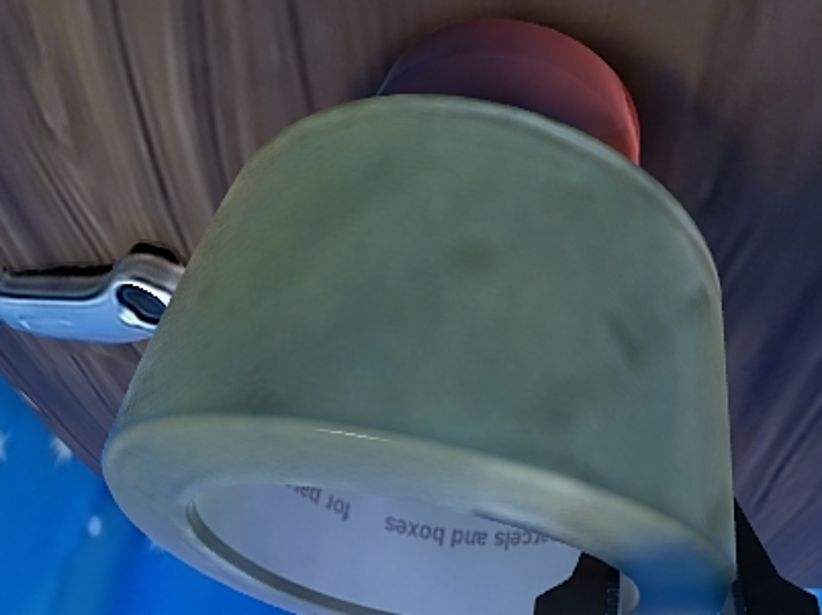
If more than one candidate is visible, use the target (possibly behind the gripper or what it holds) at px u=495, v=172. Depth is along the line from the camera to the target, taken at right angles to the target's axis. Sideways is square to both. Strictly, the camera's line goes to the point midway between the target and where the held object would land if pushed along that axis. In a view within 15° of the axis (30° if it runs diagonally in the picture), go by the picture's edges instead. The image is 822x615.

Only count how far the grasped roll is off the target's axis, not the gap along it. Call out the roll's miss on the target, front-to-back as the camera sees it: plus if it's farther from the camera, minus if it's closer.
+12.4 mm
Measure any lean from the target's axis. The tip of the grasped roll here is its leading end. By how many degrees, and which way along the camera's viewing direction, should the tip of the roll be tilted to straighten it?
2° toward the camera
